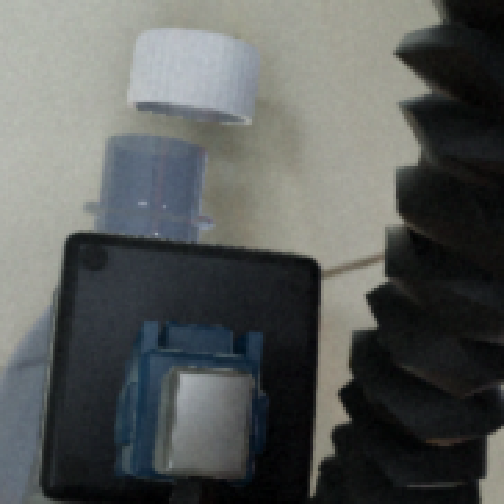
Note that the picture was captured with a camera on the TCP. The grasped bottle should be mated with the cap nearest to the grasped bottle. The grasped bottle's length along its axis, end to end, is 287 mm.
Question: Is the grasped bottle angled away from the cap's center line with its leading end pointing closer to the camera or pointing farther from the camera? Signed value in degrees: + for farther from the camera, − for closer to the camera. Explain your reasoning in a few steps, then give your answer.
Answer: If it were straight, the grasped bottle would be seen about 87° from end-on
It's seen about 78° from end-on
Its rear end leans 87 - 78 = 9° closer to the camera, so its leading end points farther from the camera
Answer: 9

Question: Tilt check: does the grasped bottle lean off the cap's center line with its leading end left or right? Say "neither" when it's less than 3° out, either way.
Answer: neither

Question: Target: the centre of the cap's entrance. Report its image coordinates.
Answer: (189, 112)

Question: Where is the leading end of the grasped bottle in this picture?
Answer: (156, 146)

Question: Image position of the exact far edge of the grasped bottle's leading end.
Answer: (156, 156)

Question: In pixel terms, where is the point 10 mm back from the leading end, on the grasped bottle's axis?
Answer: (151, 186)

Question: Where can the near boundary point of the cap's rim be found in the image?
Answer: (191, 106)

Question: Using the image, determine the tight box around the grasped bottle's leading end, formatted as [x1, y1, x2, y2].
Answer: [106, 133, 207, 158]

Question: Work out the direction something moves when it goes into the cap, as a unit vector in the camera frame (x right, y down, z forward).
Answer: [0.14, -0.98, -0.15]

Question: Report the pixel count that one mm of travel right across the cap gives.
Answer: 4.2

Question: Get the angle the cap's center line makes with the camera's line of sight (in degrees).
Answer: 84

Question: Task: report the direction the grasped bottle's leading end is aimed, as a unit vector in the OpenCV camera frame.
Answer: [0.12, -0.99, 0.00]

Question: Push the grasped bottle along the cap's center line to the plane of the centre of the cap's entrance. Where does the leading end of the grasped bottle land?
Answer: (161, 111)
